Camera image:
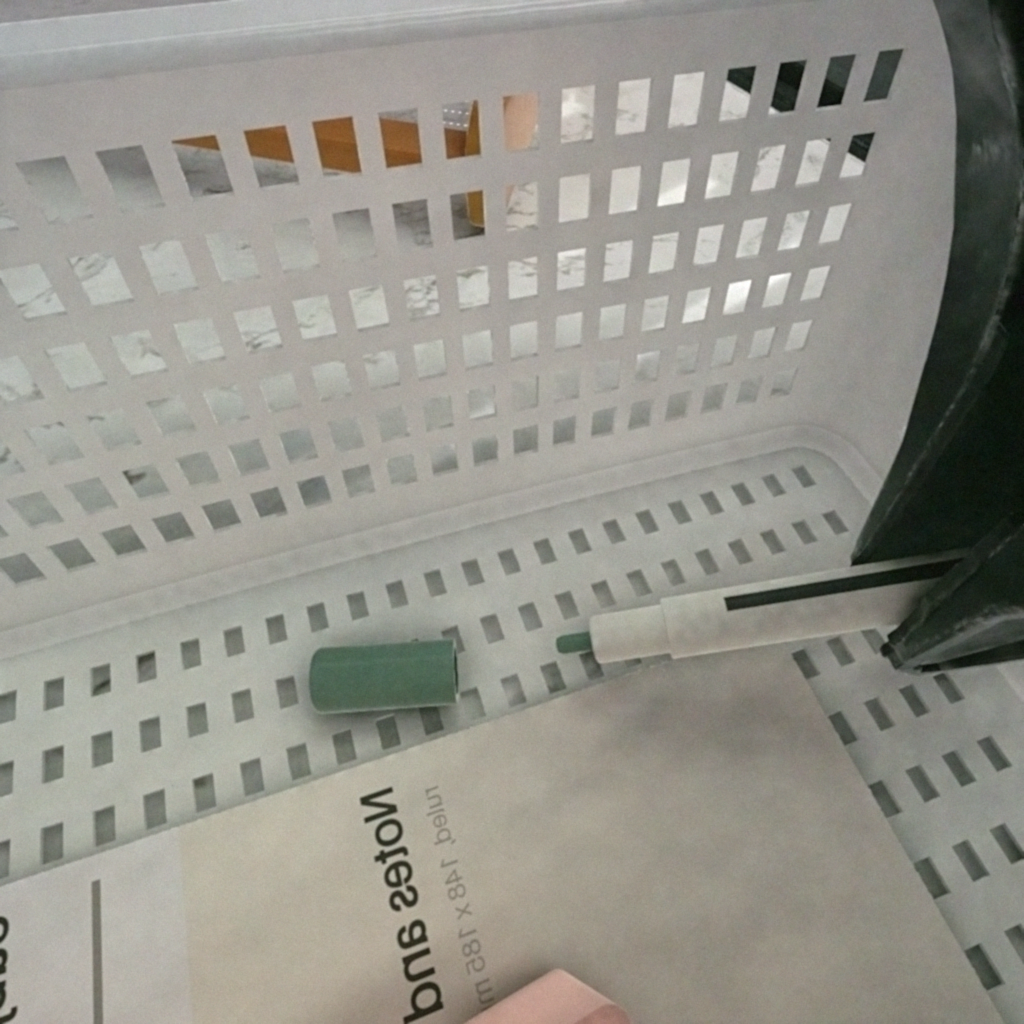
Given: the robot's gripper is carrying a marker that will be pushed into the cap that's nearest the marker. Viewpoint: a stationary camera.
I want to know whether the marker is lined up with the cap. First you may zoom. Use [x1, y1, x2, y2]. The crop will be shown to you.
[360, 490, 710, 840]
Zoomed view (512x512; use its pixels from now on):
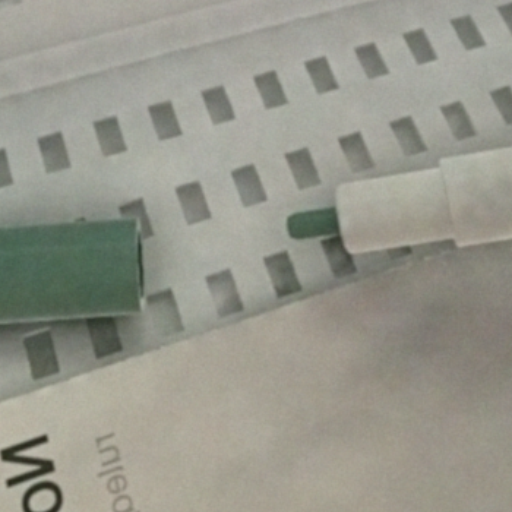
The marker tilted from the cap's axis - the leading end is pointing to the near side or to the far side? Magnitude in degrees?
far side, 14°
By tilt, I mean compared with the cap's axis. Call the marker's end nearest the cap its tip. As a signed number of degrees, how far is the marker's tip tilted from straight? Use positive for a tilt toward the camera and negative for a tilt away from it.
-14°
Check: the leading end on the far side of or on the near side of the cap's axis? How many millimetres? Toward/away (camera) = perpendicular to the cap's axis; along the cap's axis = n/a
Can't tell exactly from this view: somewhere between 14.0 mm to the near side and 0.0 mm. I'd look again from closer, or from another side.
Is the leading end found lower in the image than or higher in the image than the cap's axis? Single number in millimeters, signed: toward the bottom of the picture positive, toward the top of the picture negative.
-3.7
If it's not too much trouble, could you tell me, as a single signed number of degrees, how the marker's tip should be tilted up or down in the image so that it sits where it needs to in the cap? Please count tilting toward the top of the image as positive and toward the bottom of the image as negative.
+5°
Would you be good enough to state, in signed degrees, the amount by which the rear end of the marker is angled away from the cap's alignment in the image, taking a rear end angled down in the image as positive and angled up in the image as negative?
-5°
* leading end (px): [286, 228]
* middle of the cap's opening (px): [140, 264]
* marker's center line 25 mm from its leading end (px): [461, 200]
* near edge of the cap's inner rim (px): [137, 264]
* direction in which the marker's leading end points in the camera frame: [-0.96, 0.19, 0.18]
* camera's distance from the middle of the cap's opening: 14.7 cm
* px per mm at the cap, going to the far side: 0.5
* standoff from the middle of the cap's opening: 21.5 mm
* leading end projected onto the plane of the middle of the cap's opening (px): [136, 238]
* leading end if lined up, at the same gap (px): [285, 254]
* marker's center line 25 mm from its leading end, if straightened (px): [458, 216]
